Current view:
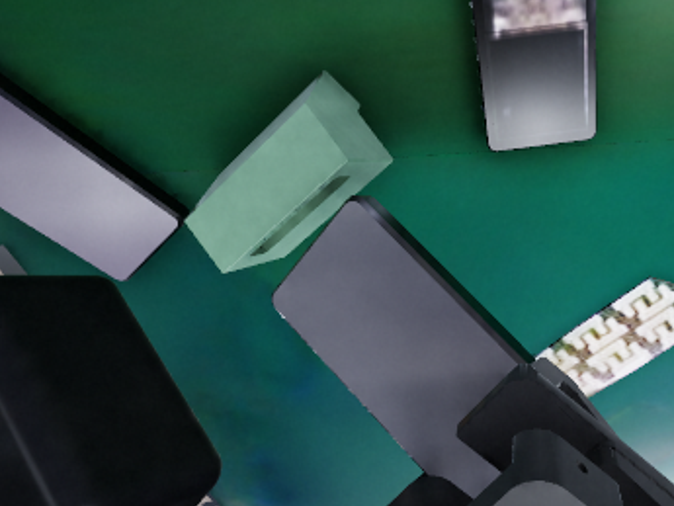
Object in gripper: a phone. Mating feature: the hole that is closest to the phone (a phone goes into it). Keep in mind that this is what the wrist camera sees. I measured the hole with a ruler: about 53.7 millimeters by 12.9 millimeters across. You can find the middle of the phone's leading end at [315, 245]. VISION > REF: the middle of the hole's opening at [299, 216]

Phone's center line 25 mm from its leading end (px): [363, 295]
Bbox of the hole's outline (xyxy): [247, 175, 352, 257]
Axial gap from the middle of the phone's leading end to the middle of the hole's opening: 20.8 mm
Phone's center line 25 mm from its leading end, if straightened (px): [357, 301]

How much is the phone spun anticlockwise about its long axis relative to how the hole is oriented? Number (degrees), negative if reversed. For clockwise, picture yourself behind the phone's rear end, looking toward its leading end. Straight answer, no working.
-1

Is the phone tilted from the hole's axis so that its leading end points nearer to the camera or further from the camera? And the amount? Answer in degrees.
Further, 9 degrees

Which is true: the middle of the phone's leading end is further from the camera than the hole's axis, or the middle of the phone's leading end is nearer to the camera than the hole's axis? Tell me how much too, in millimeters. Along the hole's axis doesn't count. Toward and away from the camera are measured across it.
Hard to tell from this view: probably between 43.0 mm nearer and 31.0 mm nearer. I'd look again from closer, or from another side.

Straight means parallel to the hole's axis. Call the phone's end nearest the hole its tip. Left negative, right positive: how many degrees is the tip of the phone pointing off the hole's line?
-6°

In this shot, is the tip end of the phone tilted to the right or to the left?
It's tilted to the left.
